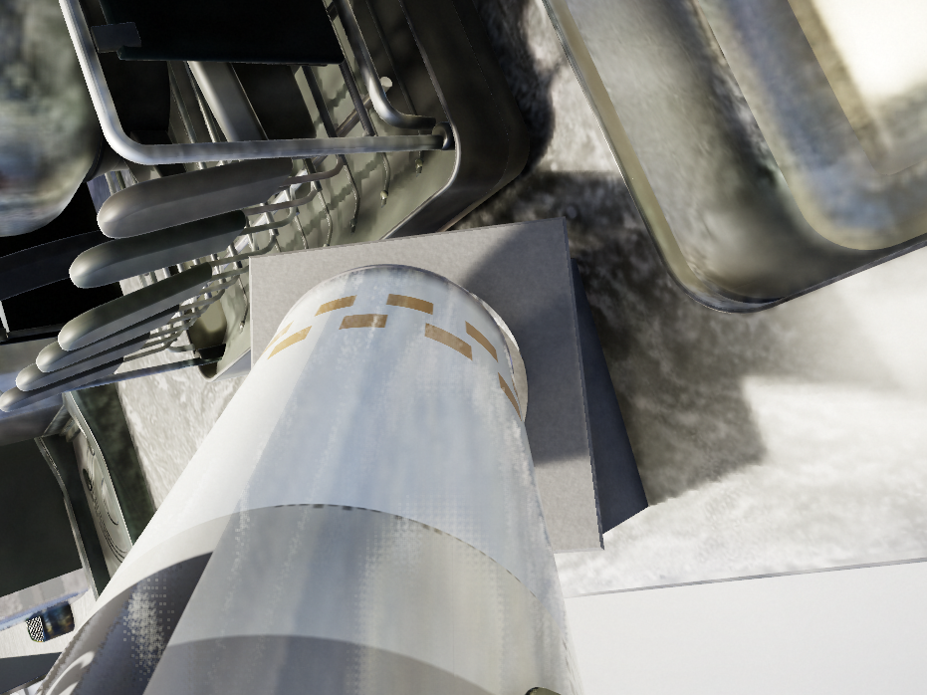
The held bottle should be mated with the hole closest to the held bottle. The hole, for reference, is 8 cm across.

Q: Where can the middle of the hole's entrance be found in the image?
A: (406, 392)
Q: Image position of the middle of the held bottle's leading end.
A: (390, 383)
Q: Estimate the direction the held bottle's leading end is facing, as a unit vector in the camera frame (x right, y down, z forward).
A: [0.01, -0.31, 0.95]
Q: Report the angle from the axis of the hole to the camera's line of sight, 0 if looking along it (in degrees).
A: 13°
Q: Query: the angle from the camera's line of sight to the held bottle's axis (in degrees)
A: 23°
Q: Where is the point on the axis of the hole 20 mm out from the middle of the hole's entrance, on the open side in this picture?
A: (392, 385)
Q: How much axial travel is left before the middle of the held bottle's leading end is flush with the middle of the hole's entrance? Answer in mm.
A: Hard to tell when looking along the axis: about 2 to 28 mm. A side view would settle it.
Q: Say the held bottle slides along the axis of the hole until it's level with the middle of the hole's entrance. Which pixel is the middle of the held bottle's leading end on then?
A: (404, 391)
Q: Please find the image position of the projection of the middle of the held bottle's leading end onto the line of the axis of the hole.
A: (391, 384)
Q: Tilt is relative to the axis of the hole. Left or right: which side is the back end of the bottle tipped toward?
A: Right
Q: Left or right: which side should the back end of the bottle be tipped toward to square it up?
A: Left
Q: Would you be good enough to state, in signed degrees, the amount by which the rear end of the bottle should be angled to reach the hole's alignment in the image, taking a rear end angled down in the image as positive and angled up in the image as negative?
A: -30°
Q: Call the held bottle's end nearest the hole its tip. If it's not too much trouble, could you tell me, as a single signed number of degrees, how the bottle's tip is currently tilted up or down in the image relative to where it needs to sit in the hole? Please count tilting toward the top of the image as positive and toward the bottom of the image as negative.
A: +30°
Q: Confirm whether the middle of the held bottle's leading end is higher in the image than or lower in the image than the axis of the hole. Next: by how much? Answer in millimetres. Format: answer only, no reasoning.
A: 0 mm
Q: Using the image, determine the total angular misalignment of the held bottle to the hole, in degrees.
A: 31°
